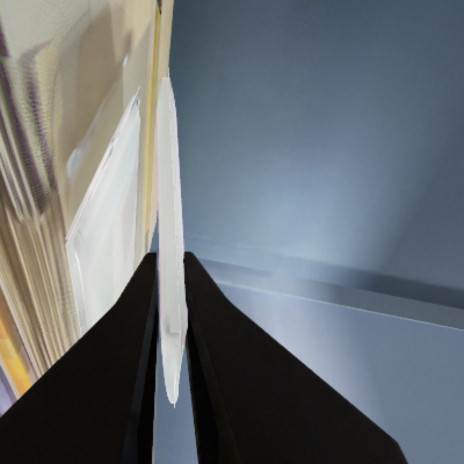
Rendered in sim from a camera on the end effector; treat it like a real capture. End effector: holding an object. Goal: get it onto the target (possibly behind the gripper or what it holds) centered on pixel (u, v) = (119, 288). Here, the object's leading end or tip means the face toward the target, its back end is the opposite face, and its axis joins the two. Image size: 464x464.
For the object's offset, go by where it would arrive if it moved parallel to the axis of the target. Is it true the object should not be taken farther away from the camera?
No
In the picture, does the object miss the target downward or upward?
It misses upward in the picture.
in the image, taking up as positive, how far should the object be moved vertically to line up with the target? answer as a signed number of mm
-1.4 mm
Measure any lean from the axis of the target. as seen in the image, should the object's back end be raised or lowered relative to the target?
it should be lowered.
